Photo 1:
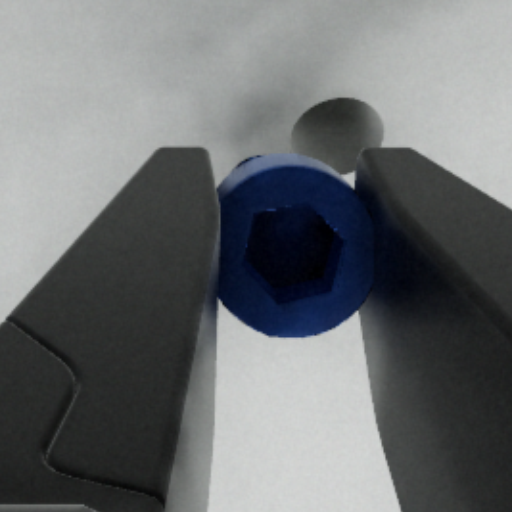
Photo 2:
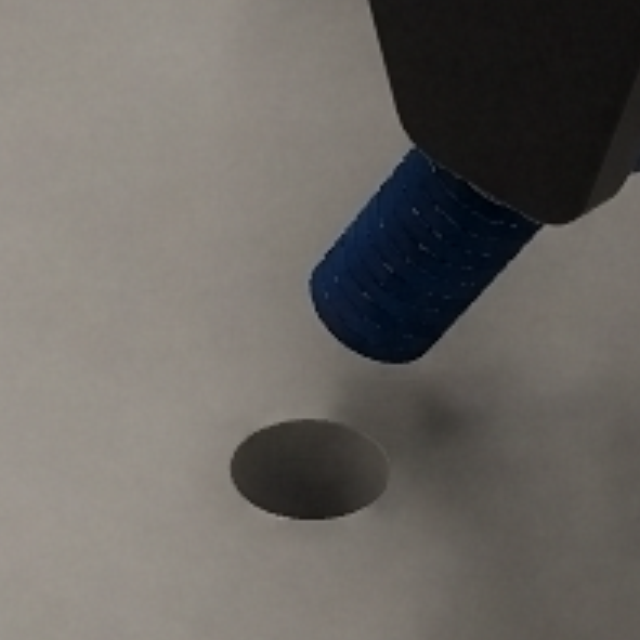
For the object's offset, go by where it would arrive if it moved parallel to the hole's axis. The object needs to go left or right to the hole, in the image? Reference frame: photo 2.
Left

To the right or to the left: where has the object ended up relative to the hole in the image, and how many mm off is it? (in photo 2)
To the right, 3.0 mm

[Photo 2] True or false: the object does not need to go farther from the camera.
True

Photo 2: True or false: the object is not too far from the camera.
False

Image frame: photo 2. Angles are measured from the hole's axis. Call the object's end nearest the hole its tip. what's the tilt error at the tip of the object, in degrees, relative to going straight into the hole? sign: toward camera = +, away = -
-13°

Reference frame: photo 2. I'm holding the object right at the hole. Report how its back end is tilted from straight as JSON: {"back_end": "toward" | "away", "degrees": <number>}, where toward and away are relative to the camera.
{"back_end": "toward", "degrees": 13}

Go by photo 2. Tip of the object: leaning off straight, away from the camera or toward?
Away

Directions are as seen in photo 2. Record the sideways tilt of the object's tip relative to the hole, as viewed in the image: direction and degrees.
Left, 28°
